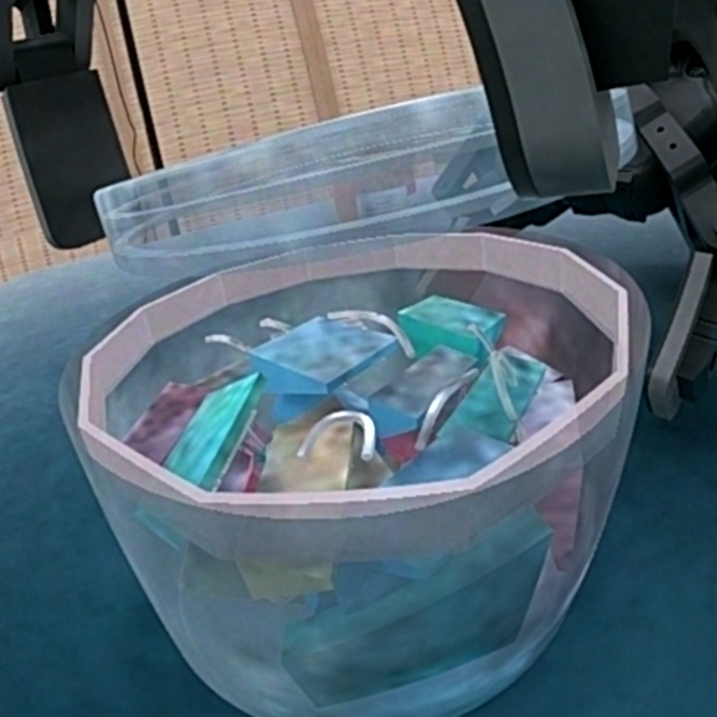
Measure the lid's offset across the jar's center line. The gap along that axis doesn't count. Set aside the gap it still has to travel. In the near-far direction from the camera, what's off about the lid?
It's too far from the camera.
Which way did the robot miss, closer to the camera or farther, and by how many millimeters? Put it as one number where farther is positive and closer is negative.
+18.2 mm
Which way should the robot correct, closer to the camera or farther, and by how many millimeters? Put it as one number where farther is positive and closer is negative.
-18.2 mm
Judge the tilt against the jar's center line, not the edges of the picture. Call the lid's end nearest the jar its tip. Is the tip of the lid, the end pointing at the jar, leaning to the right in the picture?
Yes
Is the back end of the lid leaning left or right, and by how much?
Left, 4°
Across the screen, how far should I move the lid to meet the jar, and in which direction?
7.7 mm to the left
